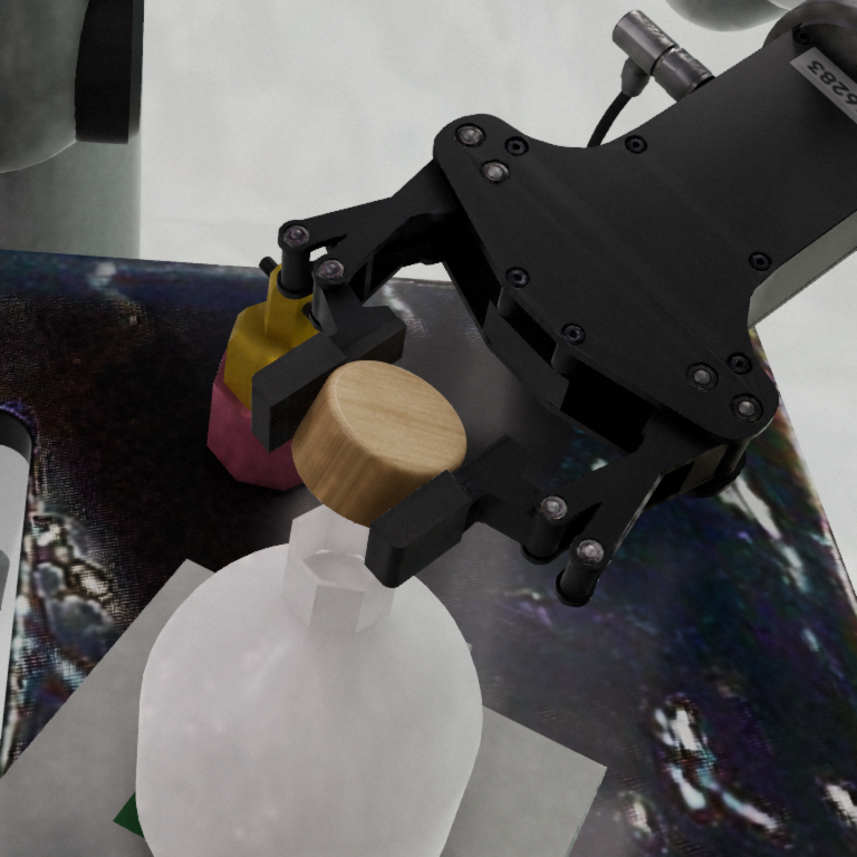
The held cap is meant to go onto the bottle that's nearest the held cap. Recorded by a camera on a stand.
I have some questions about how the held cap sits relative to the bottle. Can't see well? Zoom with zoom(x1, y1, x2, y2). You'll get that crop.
zoom(190, 370, 480, 660)
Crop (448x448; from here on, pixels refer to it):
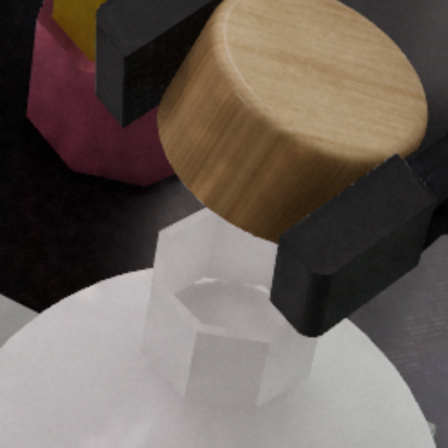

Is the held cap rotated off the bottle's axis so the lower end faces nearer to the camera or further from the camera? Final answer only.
nearer

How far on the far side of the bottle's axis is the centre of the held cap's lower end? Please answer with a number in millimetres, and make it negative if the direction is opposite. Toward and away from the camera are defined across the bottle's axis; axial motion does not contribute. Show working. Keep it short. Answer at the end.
Lower end at (265, 157), bottle at (241, 271)
Gap along the axis ≈ 21.2 mm
Pushed straight on, it lands at (242, 270)
Its miss has a component of 1.4 px further from the camera
Scale that way ≈ 5.7 px/mm
Offset = 1.4 / 5.7 = 0.2 mm
Answer: 0.2

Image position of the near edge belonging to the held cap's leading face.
(251, 237)

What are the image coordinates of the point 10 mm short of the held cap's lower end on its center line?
(300, 103)

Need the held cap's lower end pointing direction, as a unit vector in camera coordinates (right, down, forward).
[-0.46, 0.68, 0.58]

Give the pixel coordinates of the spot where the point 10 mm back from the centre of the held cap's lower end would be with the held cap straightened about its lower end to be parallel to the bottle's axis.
(276, 101)
